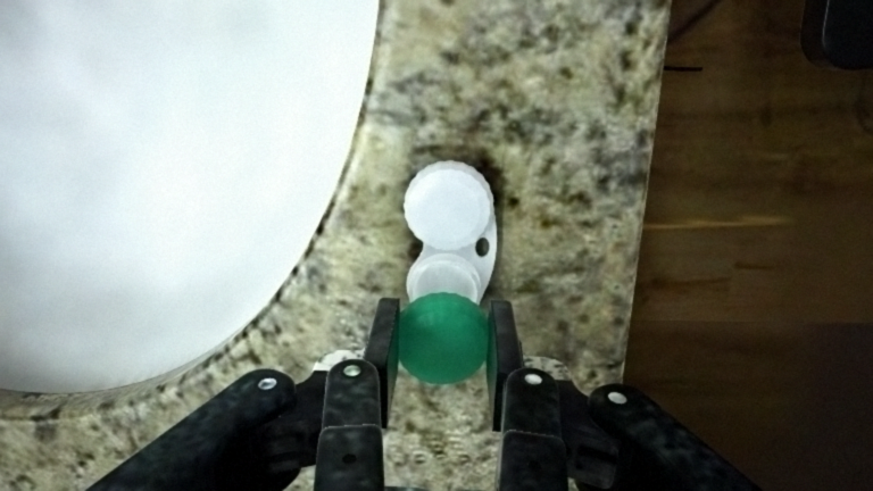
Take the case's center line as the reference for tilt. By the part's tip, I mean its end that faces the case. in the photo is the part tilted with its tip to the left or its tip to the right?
left
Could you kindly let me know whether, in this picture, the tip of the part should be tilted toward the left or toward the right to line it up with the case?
The tip should be tilted toward the right.
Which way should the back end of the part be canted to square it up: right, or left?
It should be canted left.
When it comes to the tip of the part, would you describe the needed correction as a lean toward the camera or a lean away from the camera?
Away
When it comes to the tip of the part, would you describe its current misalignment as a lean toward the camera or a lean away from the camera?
Toward
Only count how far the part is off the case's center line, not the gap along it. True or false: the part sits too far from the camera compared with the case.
True
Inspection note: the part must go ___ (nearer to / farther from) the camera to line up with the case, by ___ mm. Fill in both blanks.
Nearer to, 4 mm
